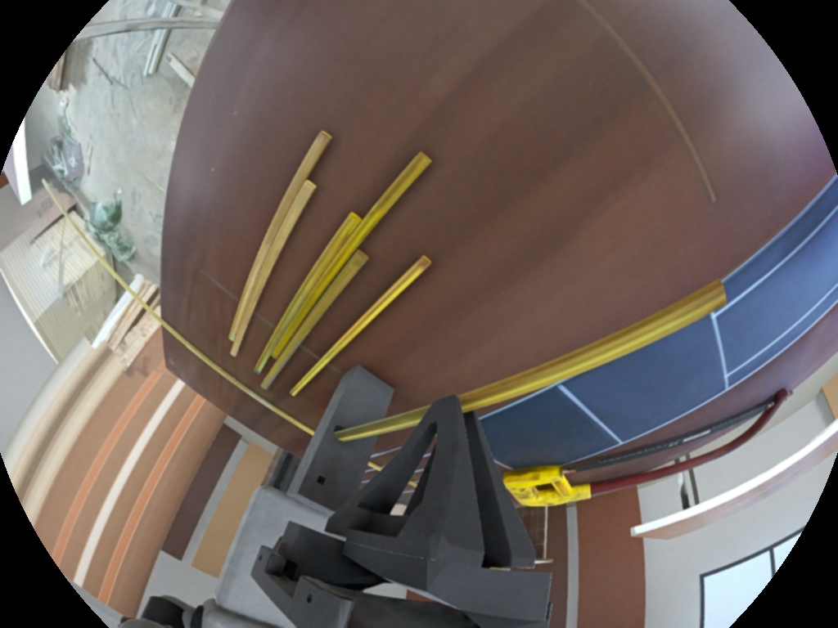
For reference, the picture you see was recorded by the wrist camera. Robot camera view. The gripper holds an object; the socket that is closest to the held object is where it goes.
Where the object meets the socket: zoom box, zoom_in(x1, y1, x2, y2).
zoom_in(290, 400, 390, 500)
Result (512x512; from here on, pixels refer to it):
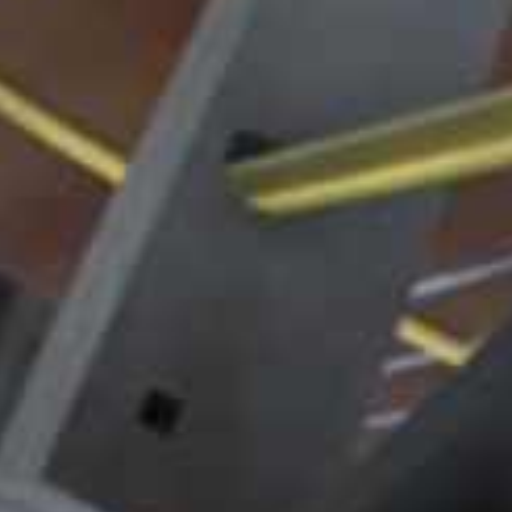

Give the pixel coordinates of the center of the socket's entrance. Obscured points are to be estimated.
[265, 163]

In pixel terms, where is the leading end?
[254, 189]

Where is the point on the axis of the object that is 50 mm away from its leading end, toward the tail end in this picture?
[432, 148]

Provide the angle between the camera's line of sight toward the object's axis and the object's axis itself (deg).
28°

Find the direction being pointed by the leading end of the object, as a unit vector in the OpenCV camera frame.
[-0.65, 0.42, 0.63]

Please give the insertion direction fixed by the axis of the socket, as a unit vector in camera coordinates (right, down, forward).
[-0.62, 0.51, 0.59]

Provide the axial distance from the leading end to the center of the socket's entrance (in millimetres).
2 mm

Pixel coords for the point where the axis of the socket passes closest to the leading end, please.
[269, 161]

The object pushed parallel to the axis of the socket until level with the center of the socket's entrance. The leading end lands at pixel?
[249, 191]

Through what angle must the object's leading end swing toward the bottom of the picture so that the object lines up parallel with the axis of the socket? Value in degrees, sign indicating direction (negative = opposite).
+6

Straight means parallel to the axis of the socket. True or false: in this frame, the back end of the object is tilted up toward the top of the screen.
False

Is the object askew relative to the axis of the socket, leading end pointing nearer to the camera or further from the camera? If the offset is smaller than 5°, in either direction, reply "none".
none

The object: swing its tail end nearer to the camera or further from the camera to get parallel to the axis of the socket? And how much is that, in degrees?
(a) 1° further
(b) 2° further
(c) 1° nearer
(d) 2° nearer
b

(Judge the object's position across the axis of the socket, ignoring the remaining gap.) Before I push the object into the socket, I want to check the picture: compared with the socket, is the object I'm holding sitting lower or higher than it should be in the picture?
lower

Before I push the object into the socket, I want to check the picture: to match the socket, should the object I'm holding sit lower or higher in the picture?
higher

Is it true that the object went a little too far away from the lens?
No

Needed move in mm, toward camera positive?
-5 mm
